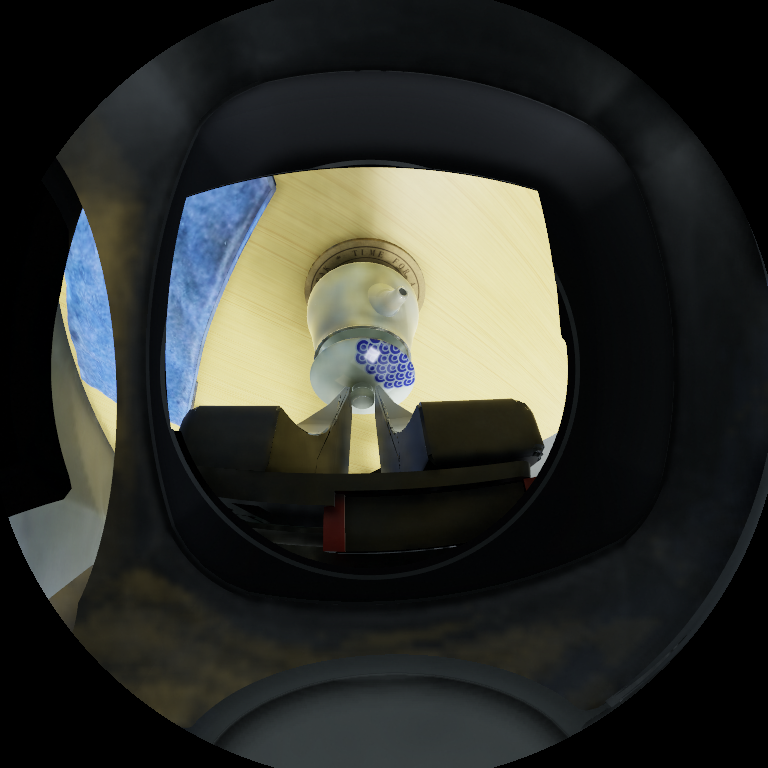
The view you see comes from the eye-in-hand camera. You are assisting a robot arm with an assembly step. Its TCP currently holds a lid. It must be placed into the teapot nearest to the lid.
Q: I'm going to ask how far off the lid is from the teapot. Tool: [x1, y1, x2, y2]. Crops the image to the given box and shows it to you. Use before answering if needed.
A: [260, 280, 420, 440]
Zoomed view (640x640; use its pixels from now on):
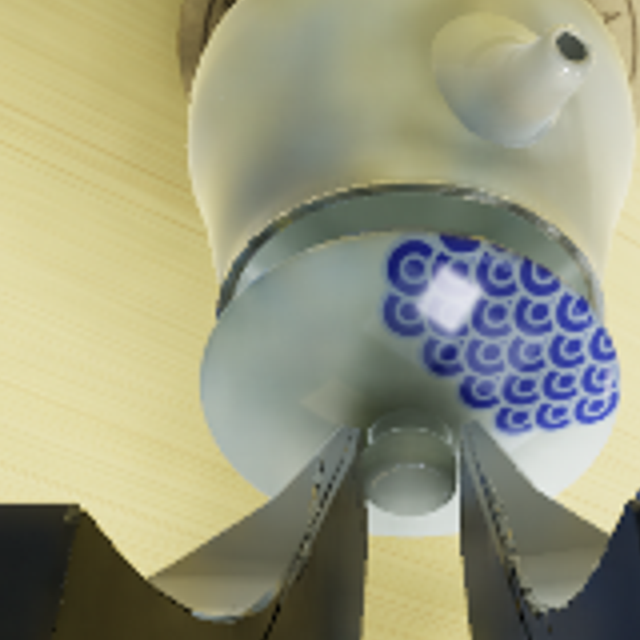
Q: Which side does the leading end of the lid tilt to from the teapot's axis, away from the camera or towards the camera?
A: away
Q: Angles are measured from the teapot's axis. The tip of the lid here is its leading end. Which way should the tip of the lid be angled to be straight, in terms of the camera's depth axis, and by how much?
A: Toward the camera, 6°
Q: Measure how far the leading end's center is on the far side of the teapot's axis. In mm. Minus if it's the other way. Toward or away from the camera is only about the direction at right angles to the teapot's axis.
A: 0
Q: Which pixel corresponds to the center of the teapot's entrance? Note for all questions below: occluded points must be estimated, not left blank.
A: (411, 335)
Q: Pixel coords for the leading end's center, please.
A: (410, 353)
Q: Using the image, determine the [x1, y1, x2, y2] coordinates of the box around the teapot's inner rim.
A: [229, 195, 591, 445]
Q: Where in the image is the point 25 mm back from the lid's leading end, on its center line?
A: (409, 474)
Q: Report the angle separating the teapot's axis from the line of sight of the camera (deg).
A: 47°
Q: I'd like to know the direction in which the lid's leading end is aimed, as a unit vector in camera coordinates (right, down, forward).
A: [-0.05, -0.72, 0.69]
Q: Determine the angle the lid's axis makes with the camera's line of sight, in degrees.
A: 43°
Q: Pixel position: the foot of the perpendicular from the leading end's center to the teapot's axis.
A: (411, 353)
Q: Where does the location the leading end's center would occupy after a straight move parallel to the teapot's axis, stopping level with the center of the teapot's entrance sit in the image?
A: (410, 336)
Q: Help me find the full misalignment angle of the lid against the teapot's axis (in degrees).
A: 6°
